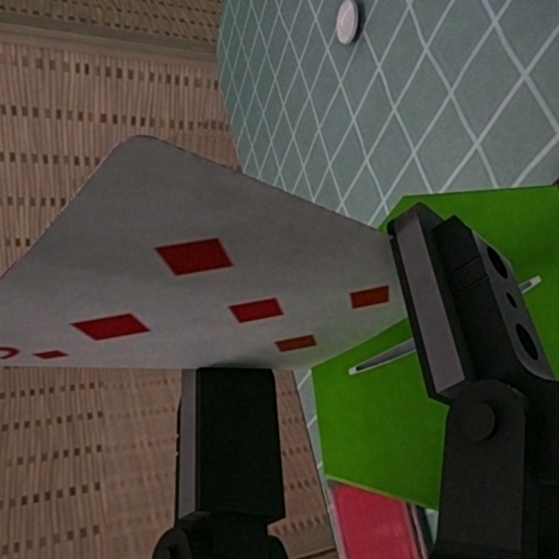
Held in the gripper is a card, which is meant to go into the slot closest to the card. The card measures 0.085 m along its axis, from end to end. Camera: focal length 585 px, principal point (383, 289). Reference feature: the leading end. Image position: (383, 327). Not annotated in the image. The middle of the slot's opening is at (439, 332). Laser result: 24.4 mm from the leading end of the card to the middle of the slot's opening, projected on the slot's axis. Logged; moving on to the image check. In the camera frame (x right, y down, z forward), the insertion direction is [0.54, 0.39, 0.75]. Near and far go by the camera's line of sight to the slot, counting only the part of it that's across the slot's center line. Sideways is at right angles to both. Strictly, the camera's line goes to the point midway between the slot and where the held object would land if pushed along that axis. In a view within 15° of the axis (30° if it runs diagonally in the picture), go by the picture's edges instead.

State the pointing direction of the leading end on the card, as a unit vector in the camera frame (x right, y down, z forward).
[0.56, 0.14, 0.82]

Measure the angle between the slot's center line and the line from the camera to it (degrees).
35°

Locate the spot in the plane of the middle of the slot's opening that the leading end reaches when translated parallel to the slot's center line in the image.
(431, 357)

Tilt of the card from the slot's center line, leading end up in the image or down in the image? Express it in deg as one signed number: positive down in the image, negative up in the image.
-12

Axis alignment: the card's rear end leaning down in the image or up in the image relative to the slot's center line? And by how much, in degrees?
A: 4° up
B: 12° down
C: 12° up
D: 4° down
B

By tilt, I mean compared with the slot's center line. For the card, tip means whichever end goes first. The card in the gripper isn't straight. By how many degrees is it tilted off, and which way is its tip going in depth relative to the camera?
8°, tip away from the camera
